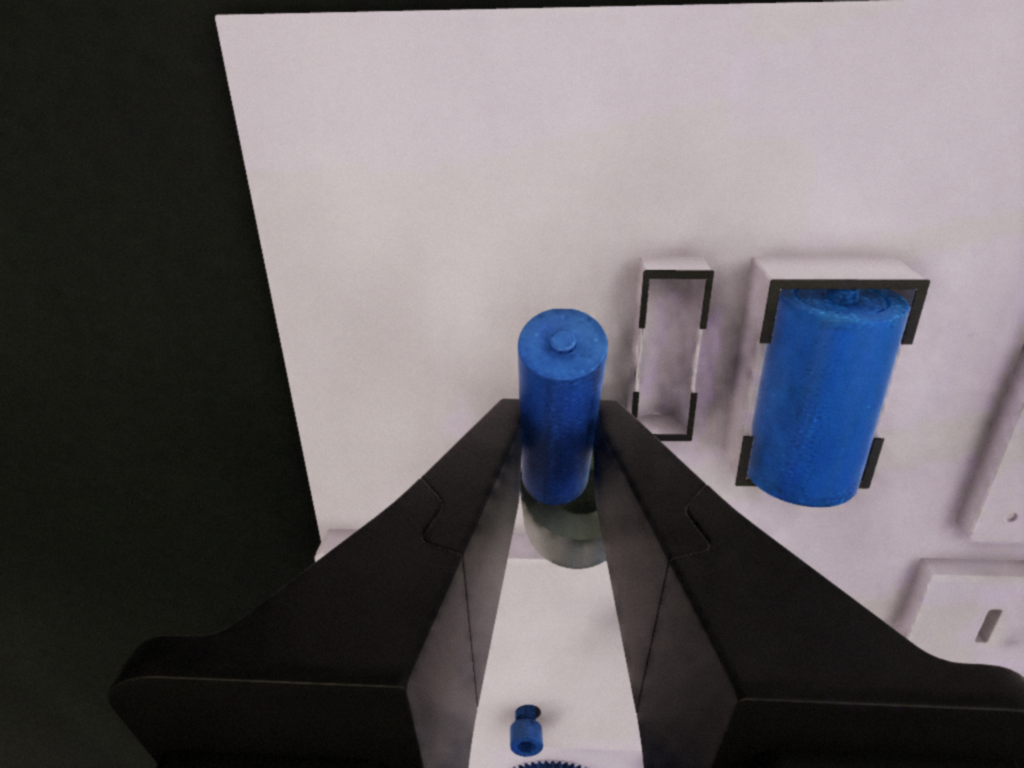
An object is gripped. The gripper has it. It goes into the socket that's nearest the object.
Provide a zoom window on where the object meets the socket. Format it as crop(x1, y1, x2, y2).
crop(420, 330, 630, 540)
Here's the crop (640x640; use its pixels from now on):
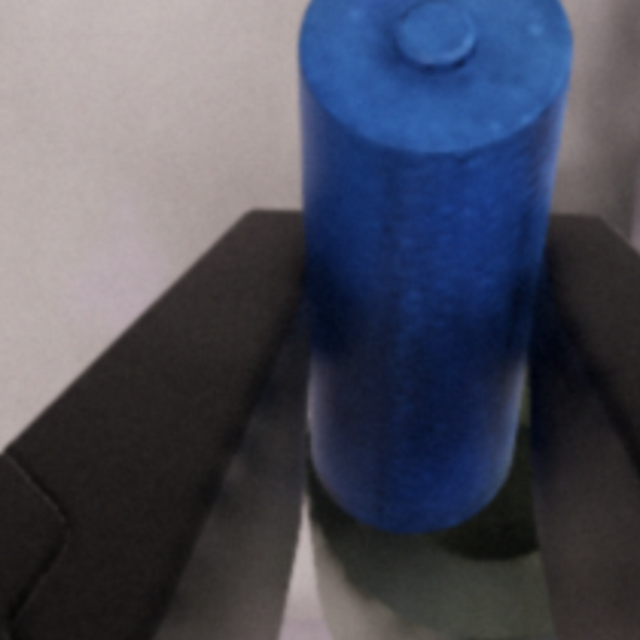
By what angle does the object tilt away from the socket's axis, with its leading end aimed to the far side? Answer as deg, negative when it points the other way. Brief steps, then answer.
If it were straight, the object would be seen about 19° from end-on
It's seen about 25° from end-on
Its back end leans 25 - 19 = 6° to the far side, so its leading end points to the near side
Answer: -6
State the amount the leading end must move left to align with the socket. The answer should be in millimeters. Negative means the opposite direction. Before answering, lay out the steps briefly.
Leading end at [411, 445], socket at [487, 458]
Gap along the axis ≈ 4.1 mm
Pushed straight in, it lands at [410, 463]
Its miss has a component of 76.3 px left
Scale that way ≈ 13.45 px/mm
Offset = 76.3 / 13.45 = 5.7 mm
Answer: -5.7
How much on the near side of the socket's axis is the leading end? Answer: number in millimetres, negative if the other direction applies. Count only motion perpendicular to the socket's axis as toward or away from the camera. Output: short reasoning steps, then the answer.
Leading end at [411, 445], socket at [487, 458]
Gap along the axis ≈ 4.1 mm
Pushed straight in, it lands at [410, 463]
Its miss has a component of 11.4 px to the near side
Scale that way ≈ 12.79 px/mm
Offset = 11.4 / 12.79 = 0.9 mm
Answer: 0.9
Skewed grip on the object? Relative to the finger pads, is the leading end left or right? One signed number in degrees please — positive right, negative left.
0
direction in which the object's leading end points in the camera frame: [0.03, 0.55, 0.84]
